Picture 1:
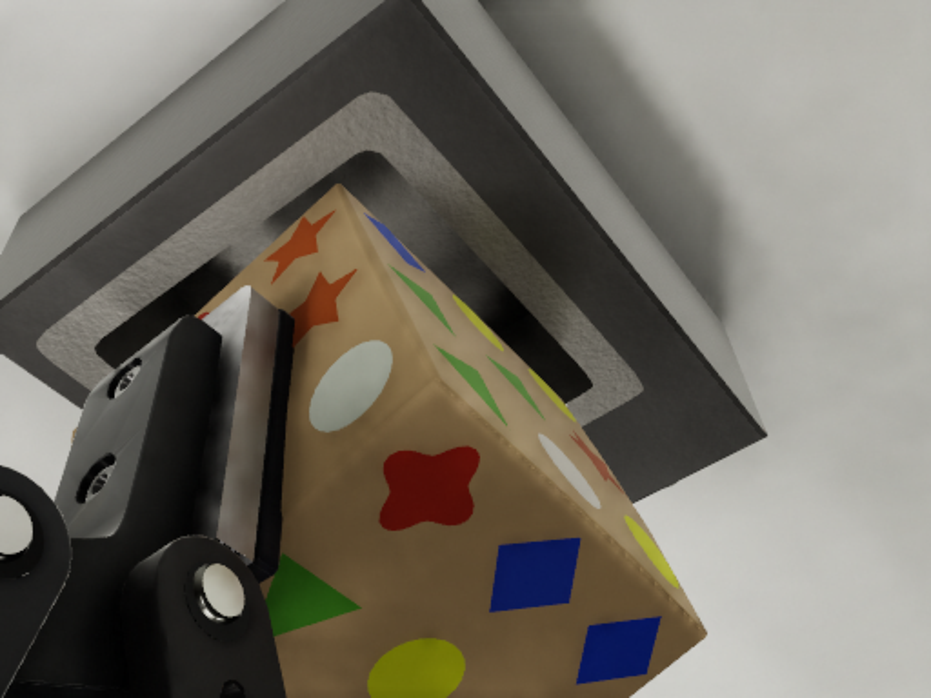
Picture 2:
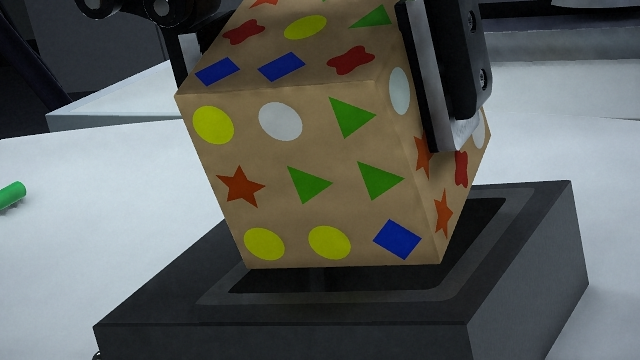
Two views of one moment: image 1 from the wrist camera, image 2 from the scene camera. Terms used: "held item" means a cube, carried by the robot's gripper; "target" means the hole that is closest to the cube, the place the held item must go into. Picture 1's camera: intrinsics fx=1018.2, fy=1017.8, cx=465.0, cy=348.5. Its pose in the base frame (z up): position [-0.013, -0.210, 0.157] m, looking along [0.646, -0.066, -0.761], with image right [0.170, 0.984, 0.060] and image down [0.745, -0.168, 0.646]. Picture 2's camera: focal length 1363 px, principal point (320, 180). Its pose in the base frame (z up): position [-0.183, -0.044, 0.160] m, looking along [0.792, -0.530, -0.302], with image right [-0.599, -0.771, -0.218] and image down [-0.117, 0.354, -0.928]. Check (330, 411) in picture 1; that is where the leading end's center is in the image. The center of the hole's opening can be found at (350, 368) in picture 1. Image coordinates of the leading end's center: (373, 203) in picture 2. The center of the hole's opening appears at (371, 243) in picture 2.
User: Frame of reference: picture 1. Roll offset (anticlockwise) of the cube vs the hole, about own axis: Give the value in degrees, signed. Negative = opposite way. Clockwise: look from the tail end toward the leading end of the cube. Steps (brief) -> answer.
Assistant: Across its leading end, its midline runs from (207, 522) to (458, 296)
Matched to the hole, that would run from (204, 520) to (460, 298)
So it's rolled about 1° anticlockwise
Final answer: 1

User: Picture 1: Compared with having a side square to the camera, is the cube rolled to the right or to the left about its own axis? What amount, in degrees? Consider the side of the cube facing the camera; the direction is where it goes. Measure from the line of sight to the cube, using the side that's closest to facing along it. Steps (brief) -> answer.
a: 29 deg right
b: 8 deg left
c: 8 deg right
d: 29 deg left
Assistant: Across its leading end, its midline runs from (207, 522) to (458, 296)
Square to the camera, that would run from (158, 465) to (493, 359)
So it's rolled about 29° to the left
Final answer: d

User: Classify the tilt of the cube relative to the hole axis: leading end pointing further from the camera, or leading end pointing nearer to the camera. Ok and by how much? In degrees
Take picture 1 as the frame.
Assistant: further, 12 deg

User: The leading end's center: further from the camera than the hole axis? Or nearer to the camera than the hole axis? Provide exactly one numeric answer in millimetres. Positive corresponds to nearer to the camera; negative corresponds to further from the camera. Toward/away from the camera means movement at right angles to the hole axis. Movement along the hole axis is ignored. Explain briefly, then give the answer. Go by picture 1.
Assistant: Picture 1: leading end at (330, 411), hole at (350, 368)
Picture 2: leading end at (373, 203), hole at (371, 243)
Let g be the gap along the axis, d the offset away from picture 1's camera, and s the offset to the right in picture 1
s ≈ -2.9 mm
In picture 1 it looks 6.8 mm out along the axis: 0.66 g + 0.75 d + 0.01 s = 6.8
In picture 2 it looks 10.3 mm out along the axis: 0.94 g + 0.33 d - 0.11 s = 10.3
Solving: g = 10.7 mm, d = -0.3 mm
Final answer: 0.3

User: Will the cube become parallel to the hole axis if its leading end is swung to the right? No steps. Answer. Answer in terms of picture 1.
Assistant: yes

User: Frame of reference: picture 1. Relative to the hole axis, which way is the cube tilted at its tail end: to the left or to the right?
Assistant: right
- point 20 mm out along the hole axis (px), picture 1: (347, 457)
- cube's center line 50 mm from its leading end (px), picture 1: (403, 645)
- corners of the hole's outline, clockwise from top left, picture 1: (85, 349), (373, 141), (598, 386), (334, 532)
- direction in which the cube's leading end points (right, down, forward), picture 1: [-0.28, -0.48, 0.83]
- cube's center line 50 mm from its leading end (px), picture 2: (312, 43)
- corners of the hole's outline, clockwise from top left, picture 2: (224, 293), (320, 206), (510, 196), (434, 290)
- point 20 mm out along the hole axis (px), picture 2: (355, 173)
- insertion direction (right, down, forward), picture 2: [0.22, 0.93, 0.30]
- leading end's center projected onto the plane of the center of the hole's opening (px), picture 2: (381, 240)
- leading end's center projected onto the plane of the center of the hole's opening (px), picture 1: (332, 365)

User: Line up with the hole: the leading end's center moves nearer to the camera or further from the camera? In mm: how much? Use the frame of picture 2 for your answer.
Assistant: nearer, 0.7 mm

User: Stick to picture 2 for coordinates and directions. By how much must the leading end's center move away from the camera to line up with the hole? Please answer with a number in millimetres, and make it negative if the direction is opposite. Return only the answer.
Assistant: -0.7
